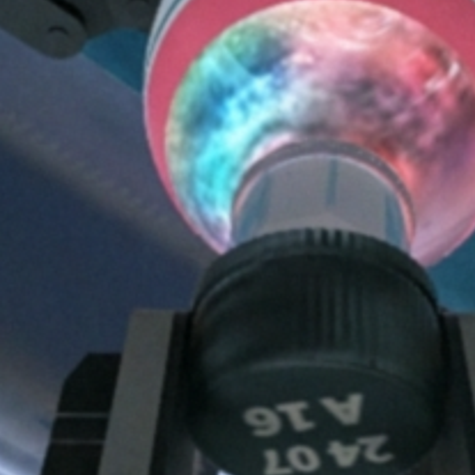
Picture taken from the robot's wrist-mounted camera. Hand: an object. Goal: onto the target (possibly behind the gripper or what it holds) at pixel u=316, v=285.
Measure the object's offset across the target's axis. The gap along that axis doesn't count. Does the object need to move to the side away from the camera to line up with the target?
Yes

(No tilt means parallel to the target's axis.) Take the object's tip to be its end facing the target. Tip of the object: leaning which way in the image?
Left

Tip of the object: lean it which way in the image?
Right

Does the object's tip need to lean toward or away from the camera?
It needs to lean away from the camera.
